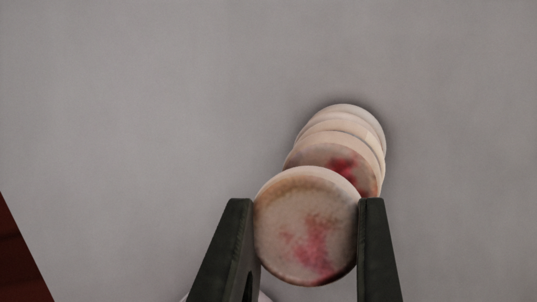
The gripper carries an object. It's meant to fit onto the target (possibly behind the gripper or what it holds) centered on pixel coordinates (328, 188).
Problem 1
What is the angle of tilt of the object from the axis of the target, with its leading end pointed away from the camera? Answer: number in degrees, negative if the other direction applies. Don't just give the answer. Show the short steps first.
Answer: If it were straight, the object would be seen about 28° from end-on
It's seen about 17° from end-on
Its rear end leans 28 - 17 = 11° toward the camera, so its leading end points away from the camera
Answer: +11
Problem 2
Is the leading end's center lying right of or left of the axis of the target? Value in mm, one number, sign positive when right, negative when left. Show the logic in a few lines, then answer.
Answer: Leading end at [310, 219], target at [328, 188]
Gap along the axis ≈ 19.8 mm
Pushed straight on, it lands at [321, 185]
Its miss has a component of 8.1 px left
Scale that way ≈ 3.86 px/mm
Offset = 8.1 / 3.86 = 2.1 mm
Answer: -2.1
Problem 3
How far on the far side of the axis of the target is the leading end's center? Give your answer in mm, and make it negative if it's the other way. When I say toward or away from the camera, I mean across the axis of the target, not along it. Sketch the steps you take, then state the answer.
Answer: Leading end at [310, 219], target at [328, 188]
Gap along the axis ≈ 19.8 mm
Pushed straight on, it lands at [321, 185]
Its miss has a component of 1.4 px toward the camera
Scale that way ≈ 3.48 px/mm
Offset = 1.4 / 3.48 = 0.4 mm
Answer: -0.4
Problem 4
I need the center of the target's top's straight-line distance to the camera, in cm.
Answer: 16.0 cm
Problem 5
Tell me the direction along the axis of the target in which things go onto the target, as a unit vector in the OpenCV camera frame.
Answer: [0.20, -0.35, 0.91]
